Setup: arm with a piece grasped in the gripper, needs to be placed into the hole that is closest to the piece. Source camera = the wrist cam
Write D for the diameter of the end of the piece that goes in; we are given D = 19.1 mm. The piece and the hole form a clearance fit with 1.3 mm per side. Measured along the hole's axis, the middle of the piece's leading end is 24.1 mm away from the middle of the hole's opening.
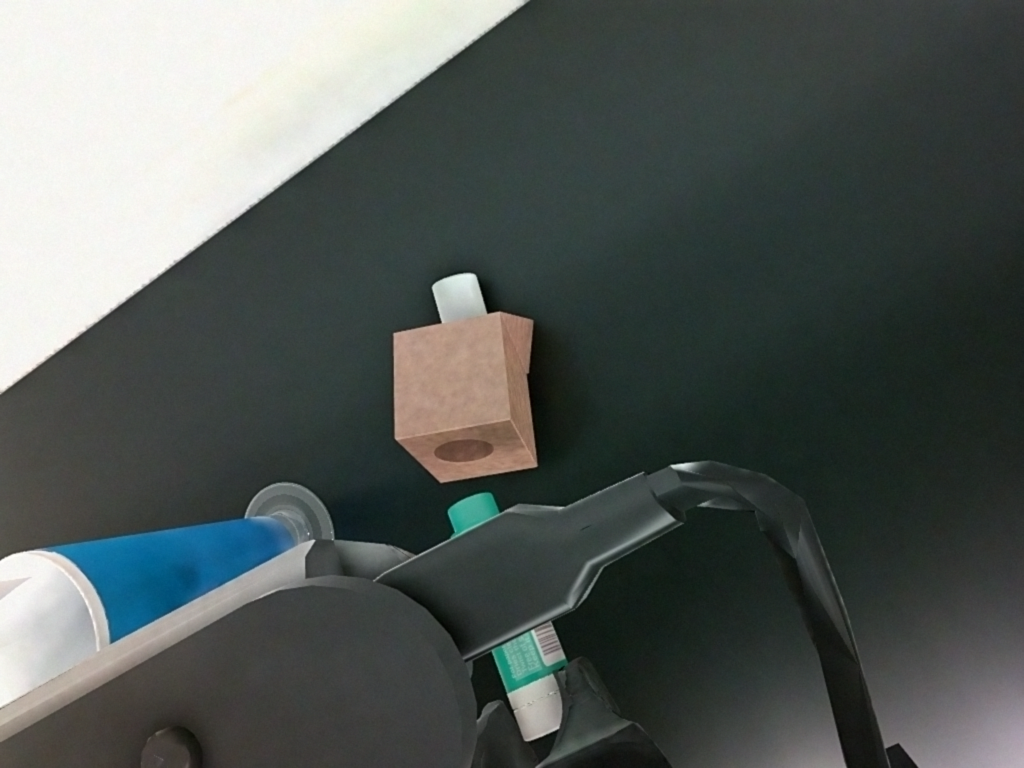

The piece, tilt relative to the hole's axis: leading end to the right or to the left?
left

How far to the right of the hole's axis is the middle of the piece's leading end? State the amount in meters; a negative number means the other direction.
0.0008

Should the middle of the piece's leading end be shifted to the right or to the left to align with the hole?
left

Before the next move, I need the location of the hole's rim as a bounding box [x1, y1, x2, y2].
[434, 439, 494, 462]

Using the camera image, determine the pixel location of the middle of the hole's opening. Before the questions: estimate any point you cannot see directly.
(464, 451)

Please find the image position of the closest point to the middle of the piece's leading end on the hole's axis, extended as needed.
(468, 517)

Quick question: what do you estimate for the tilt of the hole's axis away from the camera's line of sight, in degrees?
68

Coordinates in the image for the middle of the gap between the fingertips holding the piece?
(552, 707)

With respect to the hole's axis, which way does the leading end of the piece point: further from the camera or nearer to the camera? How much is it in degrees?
1° nearer

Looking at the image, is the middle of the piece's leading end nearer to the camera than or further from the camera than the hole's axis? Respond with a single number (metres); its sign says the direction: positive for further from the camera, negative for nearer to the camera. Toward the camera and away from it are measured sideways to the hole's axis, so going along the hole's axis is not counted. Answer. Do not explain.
-0.0152

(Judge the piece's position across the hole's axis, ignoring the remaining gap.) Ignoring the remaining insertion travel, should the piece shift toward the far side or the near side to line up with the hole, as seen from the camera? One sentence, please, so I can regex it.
It should shift toward the far side.

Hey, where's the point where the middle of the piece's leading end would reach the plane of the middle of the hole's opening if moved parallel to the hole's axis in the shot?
(465, 434)

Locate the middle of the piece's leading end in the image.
(470, 503)

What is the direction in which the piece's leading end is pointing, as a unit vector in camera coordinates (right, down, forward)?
[-0.38, -0.83, 0.40]

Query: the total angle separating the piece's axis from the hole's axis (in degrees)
17
